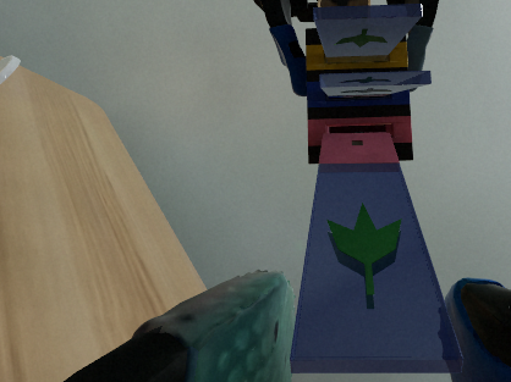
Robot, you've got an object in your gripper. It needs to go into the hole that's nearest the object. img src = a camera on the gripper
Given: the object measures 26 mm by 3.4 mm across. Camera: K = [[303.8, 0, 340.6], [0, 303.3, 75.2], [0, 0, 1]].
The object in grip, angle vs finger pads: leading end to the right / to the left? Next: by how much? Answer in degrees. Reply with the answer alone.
1° left

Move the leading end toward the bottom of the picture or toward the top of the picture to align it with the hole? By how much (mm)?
1.6 mm up

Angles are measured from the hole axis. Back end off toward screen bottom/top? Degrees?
Toward screen bottom, 21°

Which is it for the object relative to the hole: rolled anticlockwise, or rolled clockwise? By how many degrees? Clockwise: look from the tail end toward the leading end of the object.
0°
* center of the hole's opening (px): (360, 130)
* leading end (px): (356, 136)
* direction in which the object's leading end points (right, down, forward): [0.01, -0.26, 0.97]
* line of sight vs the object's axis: 26°

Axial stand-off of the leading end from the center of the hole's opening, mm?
Unclear when looking along the axis: roughly 3 to 17 mm. A look from the side would help.
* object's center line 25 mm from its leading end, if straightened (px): (360, 144)
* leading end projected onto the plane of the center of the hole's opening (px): (355, 134)
